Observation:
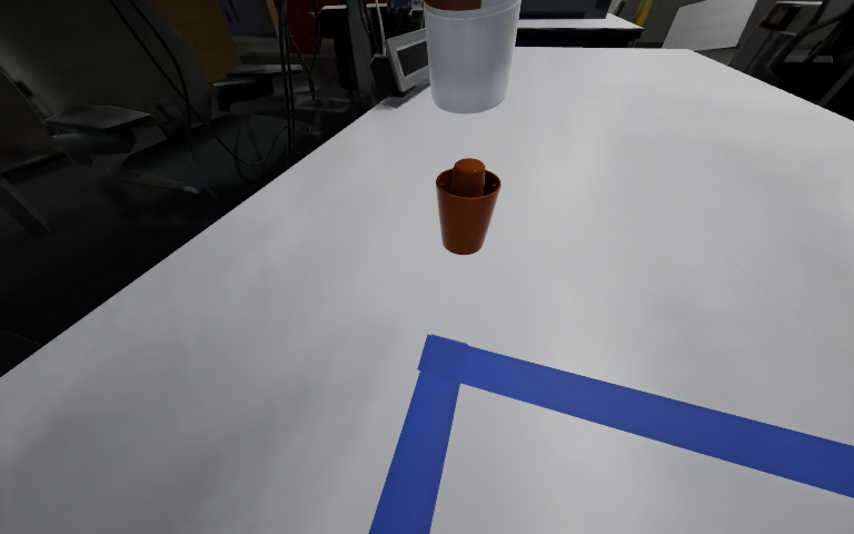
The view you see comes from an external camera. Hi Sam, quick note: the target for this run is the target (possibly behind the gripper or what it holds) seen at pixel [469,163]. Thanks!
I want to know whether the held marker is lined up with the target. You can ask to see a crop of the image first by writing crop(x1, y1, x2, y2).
crop(330, 0, 590, 260)
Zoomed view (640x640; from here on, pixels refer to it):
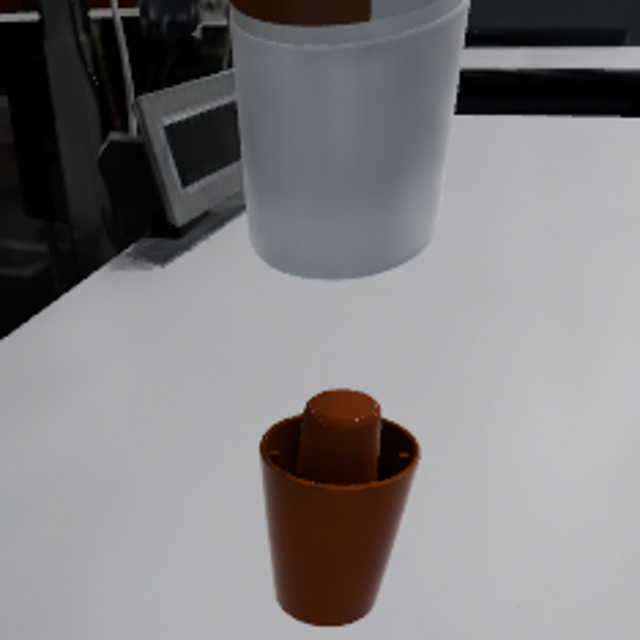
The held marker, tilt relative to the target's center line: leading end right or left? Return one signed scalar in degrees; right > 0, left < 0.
+3.0
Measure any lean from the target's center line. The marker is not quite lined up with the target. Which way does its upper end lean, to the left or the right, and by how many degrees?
To the left, 3.0°
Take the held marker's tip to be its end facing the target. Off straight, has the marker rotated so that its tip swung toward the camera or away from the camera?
Away from the camera
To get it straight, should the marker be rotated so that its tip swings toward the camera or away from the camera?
Toward the camera
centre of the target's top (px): [343, 403]
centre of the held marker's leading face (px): [341, 228]
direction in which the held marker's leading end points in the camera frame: [0.11, 0.50, 0.86]
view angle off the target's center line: 65.2°
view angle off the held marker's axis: 62.7°
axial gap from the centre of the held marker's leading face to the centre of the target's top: 17.2 mm
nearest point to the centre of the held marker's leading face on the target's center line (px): [359, 227]
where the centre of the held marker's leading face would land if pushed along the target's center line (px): [328, 403]
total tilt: 14.7°
